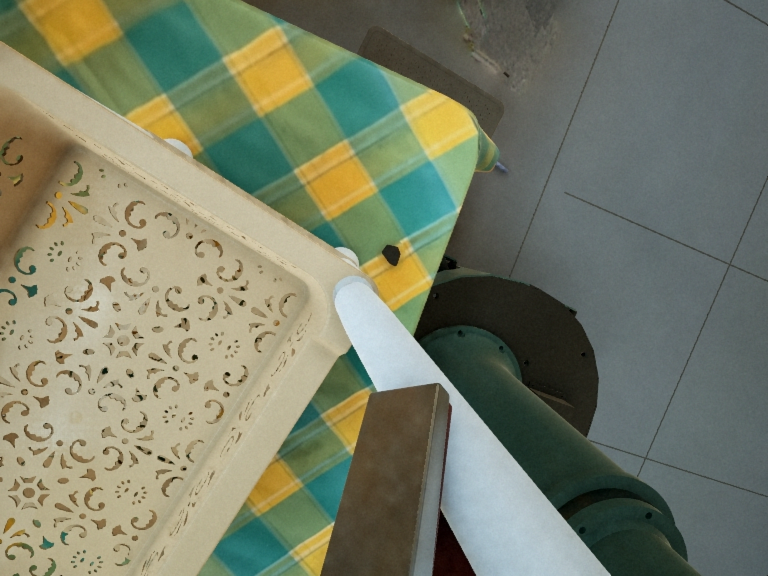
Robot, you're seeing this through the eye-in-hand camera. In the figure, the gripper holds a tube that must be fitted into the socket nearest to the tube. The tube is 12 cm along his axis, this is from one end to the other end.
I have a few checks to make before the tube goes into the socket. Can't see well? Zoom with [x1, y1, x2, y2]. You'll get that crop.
[300, 250, 430, 380]
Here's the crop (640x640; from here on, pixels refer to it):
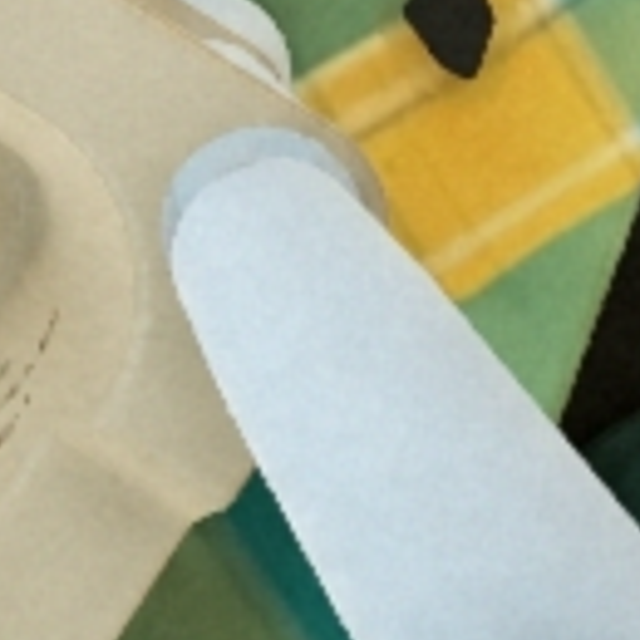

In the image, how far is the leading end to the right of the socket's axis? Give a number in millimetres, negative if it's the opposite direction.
-0.2

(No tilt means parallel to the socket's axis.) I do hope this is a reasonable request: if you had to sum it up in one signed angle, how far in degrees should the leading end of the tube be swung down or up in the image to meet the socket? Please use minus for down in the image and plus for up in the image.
-17°

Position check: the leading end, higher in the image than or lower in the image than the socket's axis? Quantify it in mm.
lower, 0.6 mm

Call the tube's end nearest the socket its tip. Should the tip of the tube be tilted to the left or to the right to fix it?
The tip should be tilted to the right.

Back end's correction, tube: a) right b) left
b
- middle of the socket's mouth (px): (263, 228)
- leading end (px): (264, 245)
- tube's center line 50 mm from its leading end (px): (516, 620)
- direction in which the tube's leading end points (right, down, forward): [-0.35, -0.40, 0.85]

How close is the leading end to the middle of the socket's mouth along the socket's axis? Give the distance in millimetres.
Can't tell exactly from nearly end-on: probably 0 to 12 mm. A look from the side would settle it.
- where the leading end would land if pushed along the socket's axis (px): (260, 235)
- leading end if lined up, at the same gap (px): (267, 238)
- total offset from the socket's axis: 0.6 mm
